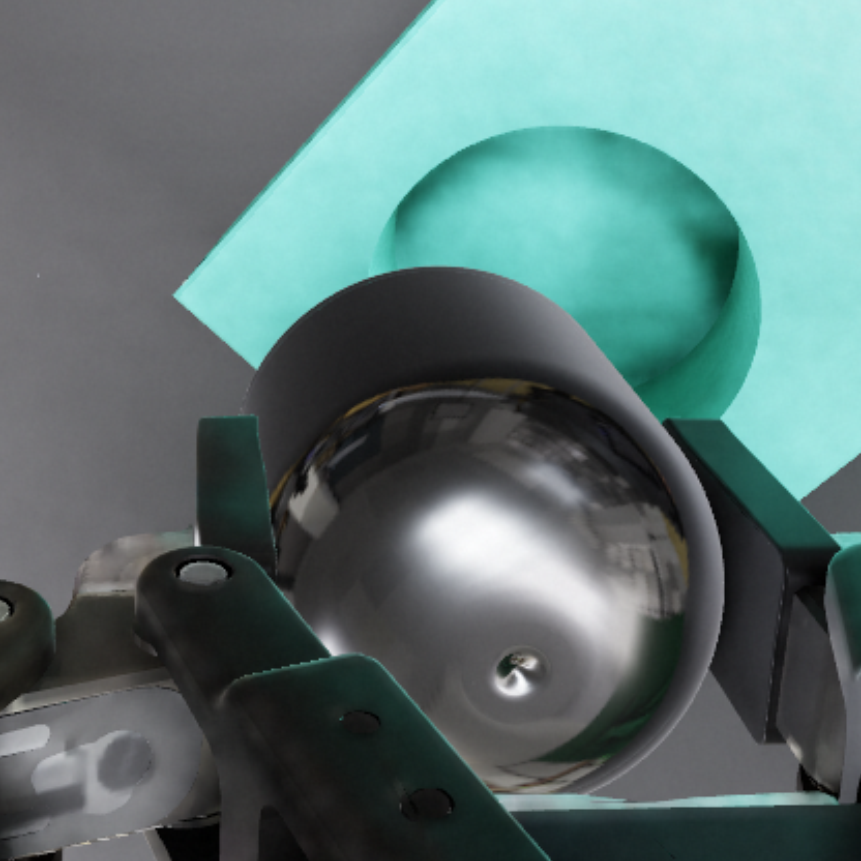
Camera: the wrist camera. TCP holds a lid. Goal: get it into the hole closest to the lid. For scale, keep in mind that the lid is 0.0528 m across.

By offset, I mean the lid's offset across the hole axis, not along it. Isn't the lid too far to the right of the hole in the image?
No
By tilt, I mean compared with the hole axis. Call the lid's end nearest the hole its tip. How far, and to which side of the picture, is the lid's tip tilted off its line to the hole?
15° to the left
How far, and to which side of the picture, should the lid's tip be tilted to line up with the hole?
15° to the right
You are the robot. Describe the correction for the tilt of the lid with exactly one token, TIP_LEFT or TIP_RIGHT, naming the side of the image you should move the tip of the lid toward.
TIP_RIGHT
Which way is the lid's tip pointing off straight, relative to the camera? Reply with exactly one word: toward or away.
away
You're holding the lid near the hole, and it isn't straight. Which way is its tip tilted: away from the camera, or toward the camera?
away
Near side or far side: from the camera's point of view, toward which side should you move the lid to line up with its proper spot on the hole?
Near side
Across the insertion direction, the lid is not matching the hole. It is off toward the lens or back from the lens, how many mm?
Back from the lens, 17 mm.
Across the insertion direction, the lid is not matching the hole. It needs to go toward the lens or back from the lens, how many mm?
Toward the lens, 17 mm.
